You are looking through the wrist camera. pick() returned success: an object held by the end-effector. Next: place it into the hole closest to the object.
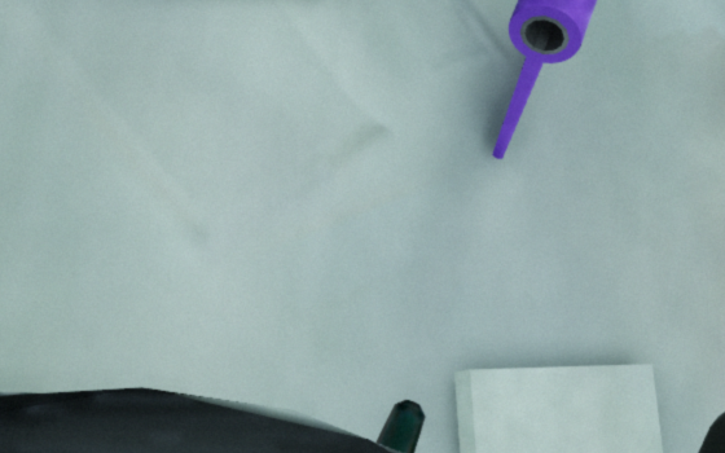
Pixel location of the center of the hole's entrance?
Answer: (544, 35)
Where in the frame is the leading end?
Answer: (412, 403)
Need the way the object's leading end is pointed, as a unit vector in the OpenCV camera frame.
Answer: [0.36, -0.88, 0.30]
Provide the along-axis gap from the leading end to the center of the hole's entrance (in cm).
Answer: 11.04 cm
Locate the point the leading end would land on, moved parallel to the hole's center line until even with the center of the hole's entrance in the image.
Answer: (544, 52)
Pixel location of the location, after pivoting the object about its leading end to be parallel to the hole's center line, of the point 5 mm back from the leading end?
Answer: (405, 422)
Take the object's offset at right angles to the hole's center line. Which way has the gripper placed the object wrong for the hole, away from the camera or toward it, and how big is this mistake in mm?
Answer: Away from the camera, 6.1 mm.
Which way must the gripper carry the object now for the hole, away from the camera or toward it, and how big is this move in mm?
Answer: Toward the camera, 6.1 mm.
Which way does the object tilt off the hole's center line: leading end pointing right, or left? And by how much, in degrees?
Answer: Right, 1 deg
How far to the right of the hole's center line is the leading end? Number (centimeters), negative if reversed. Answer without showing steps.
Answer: 0.17
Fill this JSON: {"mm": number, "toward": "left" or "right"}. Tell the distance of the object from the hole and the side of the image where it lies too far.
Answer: {"mm": 1.7, "toward": "right"}
